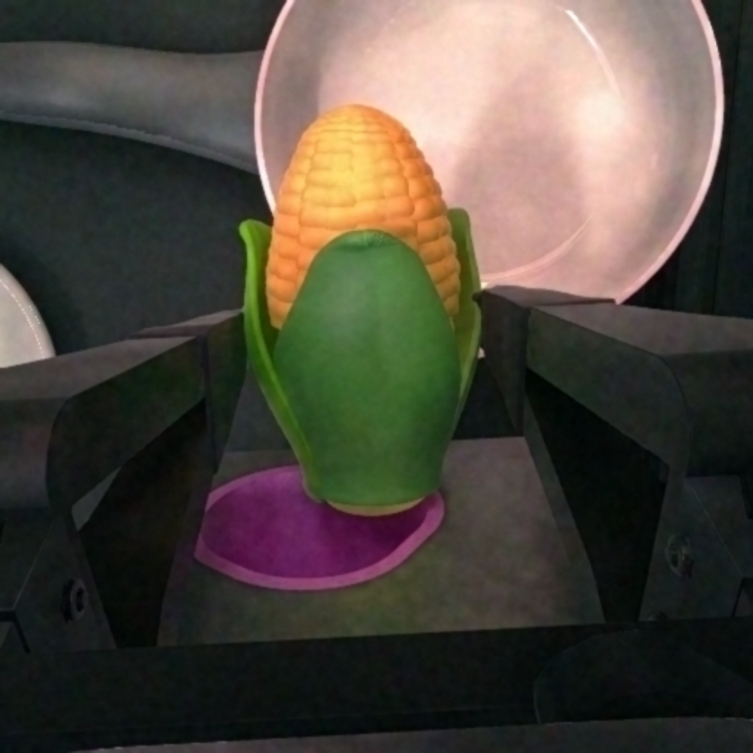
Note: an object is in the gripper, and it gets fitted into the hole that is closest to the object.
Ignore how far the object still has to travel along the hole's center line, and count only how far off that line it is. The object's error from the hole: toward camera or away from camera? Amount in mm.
Away from camera, 6 mm.
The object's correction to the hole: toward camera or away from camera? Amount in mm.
Toward camera, 6 mm.
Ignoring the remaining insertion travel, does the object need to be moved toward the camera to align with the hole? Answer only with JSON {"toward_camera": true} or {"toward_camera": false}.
{"toward_camera": true}
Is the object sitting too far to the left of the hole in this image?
No
